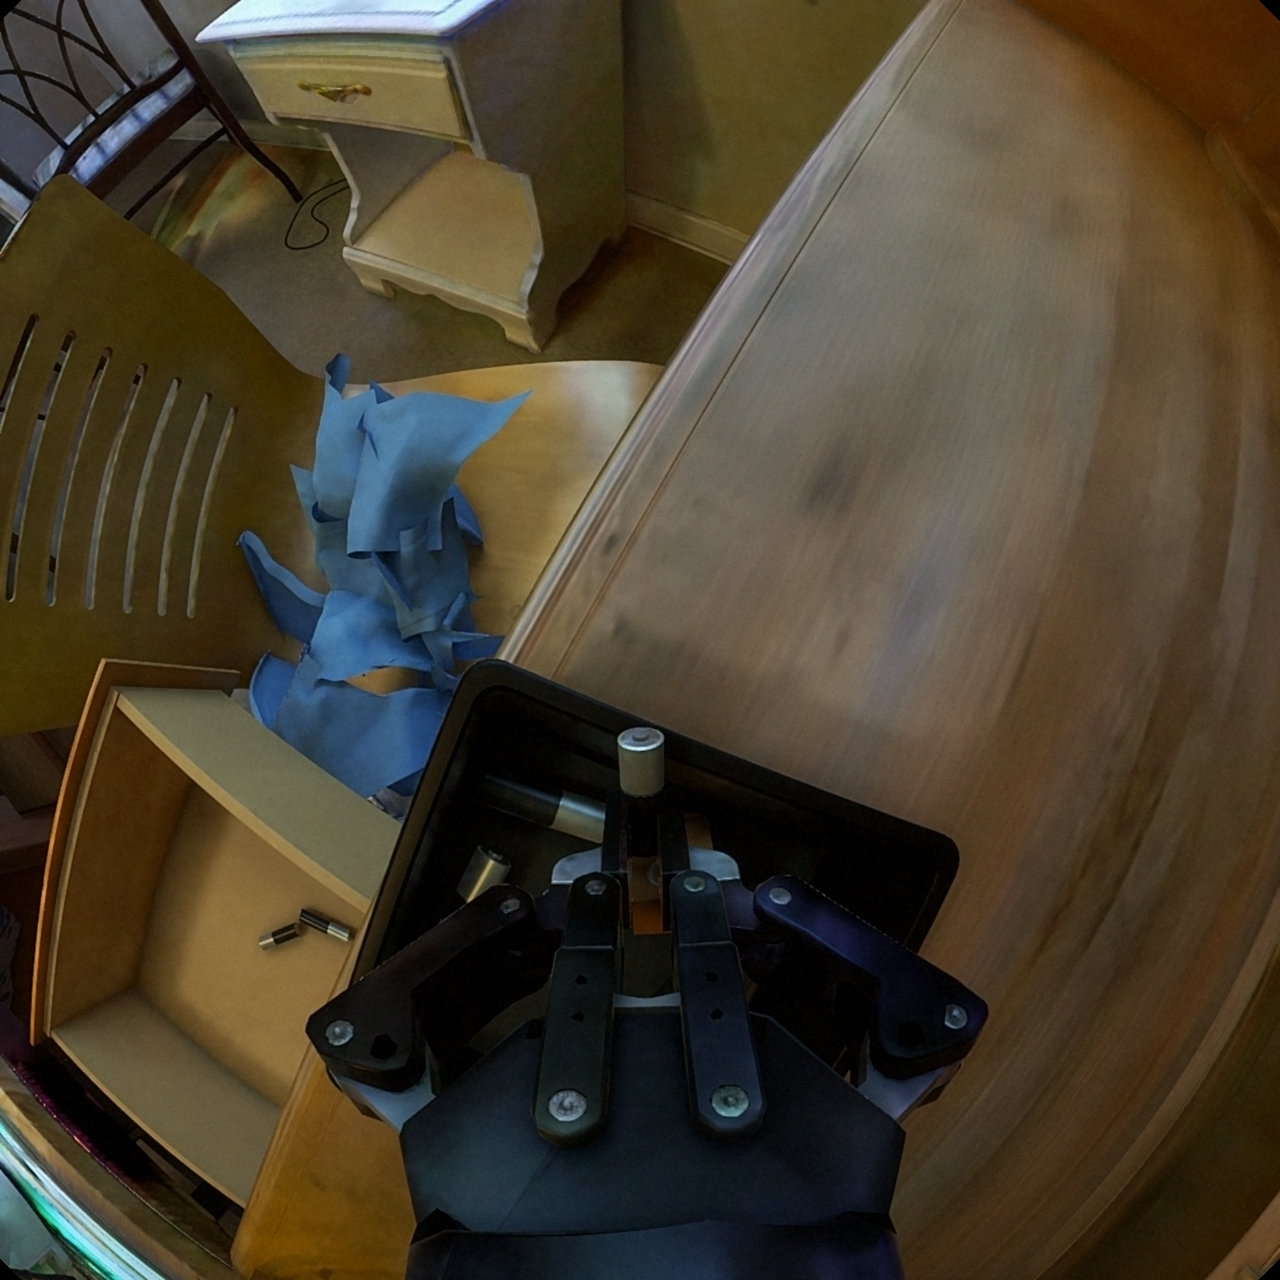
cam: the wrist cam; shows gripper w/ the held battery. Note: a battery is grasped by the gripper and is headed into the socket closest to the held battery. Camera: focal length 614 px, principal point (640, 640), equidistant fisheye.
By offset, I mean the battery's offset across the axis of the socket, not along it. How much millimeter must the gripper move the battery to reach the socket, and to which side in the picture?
8.4 mm to the right

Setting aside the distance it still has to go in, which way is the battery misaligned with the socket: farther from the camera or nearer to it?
Farther

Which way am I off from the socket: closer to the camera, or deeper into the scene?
Deeper into the scene.

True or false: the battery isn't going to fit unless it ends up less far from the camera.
True
